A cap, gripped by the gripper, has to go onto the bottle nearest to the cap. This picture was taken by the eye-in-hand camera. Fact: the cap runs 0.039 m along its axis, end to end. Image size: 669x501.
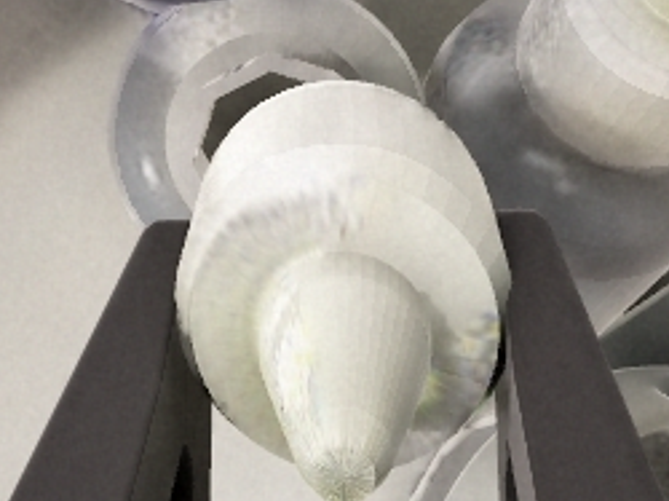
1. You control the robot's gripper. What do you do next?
Swing the cap's back end 4° to the right and 12° toward the top of the picture, pivoting on its leading end. Move the cap 5 mm to the left and 3 mm toward the top of the picture. Then push it straight on.
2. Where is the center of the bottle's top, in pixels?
[276, 156]
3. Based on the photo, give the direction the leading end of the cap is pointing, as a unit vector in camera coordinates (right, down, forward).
[0.00, -0.20, 0.98]
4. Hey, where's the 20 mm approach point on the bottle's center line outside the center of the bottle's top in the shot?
[278, 179]
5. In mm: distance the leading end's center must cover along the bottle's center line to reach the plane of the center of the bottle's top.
Unclear from nearly end-on: about 16 to 30 mm. A side view would settle it.
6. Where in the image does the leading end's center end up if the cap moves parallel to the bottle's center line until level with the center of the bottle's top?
[333, 192]
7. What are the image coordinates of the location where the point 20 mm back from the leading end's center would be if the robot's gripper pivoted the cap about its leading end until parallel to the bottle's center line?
[359, 259]
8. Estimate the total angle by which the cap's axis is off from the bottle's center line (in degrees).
12
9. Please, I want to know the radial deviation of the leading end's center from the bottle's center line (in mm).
6
